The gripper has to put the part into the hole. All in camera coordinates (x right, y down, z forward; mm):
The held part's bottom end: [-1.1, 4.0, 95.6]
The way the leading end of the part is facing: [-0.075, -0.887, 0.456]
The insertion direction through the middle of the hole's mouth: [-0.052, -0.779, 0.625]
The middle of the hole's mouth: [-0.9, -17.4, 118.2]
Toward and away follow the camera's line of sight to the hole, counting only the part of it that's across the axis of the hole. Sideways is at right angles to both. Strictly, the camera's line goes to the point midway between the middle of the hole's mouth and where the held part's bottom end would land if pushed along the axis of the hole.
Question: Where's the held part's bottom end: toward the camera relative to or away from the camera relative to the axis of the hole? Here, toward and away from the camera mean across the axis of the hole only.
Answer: Toward
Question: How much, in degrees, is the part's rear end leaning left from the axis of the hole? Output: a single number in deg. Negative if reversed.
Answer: -1
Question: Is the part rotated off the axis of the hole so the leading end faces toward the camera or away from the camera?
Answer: Toward
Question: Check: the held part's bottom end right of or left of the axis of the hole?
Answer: Left
